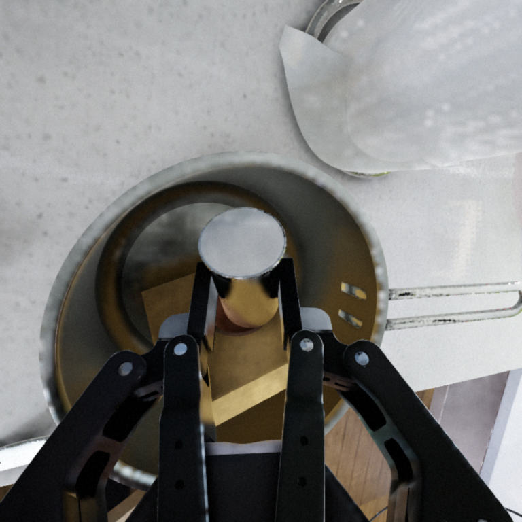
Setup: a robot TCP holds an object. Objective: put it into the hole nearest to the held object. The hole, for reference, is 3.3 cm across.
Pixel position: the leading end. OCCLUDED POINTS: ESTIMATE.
[250, 301]

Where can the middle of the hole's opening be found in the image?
[239, 309]

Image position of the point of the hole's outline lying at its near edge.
[241, 332]

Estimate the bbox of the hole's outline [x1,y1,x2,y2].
[210, 288, 267, 332]

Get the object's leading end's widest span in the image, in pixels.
56 px

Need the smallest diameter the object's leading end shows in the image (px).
51 px

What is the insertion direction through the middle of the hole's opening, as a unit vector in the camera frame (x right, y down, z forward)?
[0.05, 0.76, 0.65]

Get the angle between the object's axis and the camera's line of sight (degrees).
24.0°

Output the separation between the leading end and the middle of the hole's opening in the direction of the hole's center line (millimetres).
5.0 mm

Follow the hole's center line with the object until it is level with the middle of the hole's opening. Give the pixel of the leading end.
[251, 307]

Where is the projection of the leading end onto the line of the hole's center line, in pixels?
[238, 303]

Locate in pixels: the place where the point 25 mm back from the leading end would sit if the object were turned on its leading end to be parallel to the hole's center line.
[247, 269]

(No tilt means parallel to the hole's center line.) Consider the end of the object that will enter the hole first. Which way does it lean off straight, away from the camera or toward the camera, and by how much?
Away from the camera, 17.5°

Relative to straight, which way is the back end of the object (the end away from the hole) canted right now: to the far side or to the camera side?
Camera side
